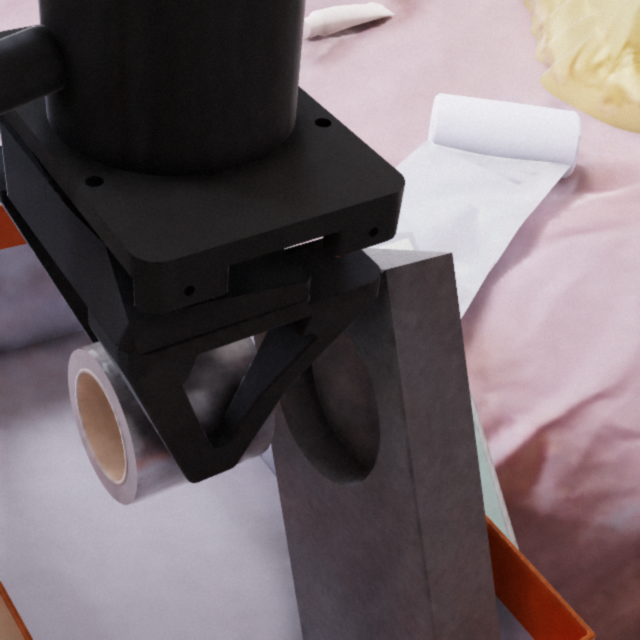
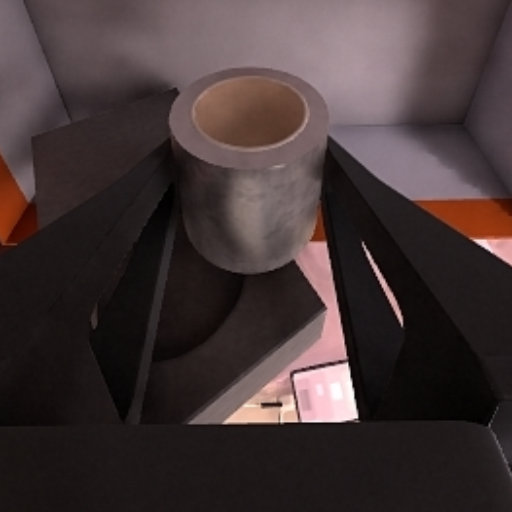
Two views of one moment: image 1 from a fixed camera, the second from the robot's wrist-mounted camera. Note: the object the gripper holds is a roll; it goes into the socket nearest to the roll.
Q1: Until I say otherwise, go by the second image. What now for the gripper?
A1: Swing the roll's tail end 3° nearer to the camera, pivoting on its leading end. Move the roll 29 mm to the left and 6 mm nearer to the camera. Then push it straight in.
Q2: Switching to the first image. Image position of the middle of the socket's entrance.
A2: x=323, y=396
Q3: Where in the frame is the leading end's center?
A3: x=235, y=381
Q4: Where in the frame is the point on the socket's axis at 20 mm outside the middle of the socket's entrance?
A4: x=262, y=416
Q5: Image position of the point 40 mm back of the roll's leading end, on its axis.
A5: x=110, y=424
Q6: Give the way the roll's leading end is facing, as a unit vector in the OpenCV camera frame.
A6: [0.83, -0.27, 0.48]
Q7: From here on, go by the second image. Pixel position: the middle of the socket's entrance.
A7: x=170, y=261
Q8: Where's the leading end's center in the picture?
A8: x=250, y=205
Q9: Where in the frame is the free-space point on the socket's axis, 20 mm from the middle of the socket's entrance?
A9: x=161, y=226
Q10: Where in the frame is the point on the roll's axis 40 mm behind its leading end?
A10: x=249, y=115
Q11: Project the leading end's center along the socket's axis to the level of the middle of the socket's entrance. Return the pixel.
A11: x=250, y=225
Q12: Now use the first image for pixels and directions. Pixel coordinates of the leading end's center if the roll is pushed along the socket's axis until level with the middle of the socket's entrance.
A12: x=268, y=371
